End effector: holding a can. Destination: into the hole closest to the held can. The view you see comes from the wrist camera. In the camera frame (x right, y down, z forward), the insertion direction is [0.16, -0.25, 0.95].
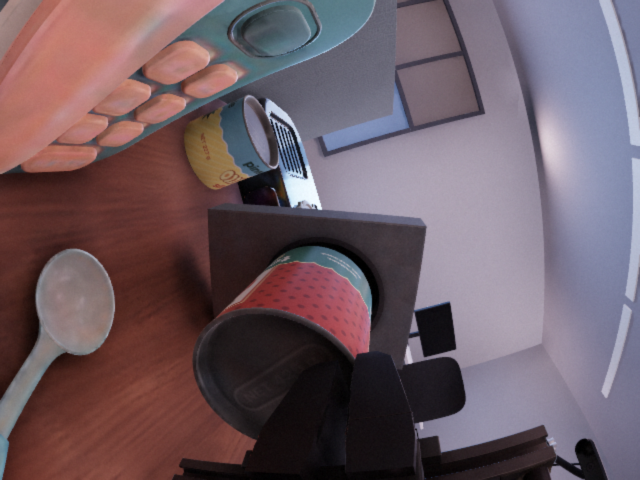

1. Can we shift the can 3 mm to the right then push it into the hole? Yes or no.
Yes. It's already straight, so go ahead.
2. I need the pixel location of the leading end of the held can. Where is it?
(315, 300)
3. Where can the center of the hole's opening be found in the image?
(321, 297)
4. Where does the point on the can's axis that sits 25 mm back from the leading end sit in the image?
(305, 320)
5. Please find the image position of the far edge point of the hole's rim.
(303, 341)
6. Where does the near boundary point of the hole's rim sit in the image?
(341, 246)
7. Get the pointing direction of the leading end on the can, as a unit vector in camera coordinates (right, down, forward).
[0.17, -0.23, 0.96]
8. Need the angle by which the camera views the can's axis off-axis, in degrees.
27
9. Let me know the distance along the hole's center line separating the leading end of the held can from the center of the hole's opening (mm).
5
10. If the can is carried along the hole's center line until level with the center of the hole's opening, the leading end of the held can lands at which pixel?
(316, 296)
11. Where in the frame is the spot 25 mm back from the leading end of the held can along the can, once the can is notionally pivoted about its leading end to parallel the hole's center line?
(306, 320)
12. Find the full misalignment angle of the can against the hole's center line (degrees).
1
